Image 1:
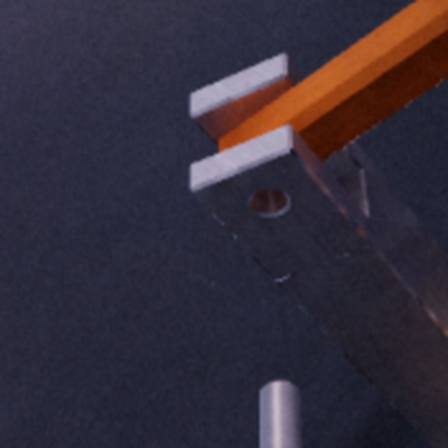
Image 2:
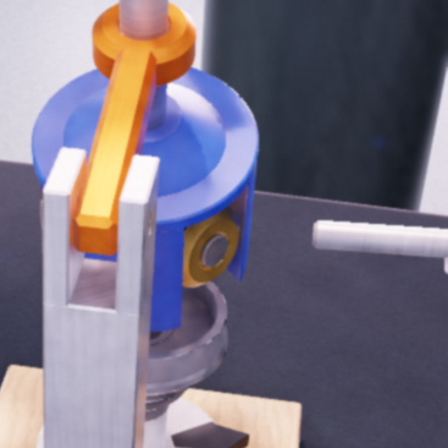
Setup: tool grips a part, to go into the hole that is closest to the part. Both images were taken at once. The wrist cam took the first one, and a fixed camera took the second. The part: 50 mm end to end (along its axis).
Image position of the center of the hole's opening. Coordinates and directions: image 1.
(269, 202)
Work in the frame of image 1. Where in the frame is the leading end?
(279, 388)
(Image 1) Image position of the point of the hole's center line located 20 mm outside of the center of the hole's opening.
(273, 304)
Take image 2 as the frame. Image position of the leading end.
(312, 234)
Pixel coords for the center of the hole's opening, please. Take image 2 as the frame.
(150, 218)
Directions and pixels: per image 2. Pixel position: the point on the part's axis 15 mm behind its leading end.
(384, 239)
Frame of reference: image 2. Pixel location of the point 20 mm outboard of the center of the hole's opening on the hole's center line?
(242, 229)
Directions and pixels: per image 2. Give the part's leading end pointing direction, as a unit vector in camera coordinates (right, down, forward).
[-0.98, -0.08, 0.20]
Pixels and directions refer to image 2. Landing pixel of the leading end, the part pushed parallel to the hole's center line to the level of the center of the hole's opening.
(151, 215)
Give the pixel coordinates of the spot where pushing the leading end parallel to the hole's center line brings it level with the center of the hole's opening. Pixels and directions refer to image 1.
(271, 199)
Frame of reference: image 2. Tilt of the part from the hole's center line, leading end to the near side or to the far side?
Far side
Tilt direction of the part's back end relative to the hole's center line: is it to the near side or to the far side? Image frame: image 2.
Near side
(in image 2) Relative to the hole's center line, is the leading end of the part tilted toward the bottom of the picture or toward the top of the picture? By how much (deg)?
3° down
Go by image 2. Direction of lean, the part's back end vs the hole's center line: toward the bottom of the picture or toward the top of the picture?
Up
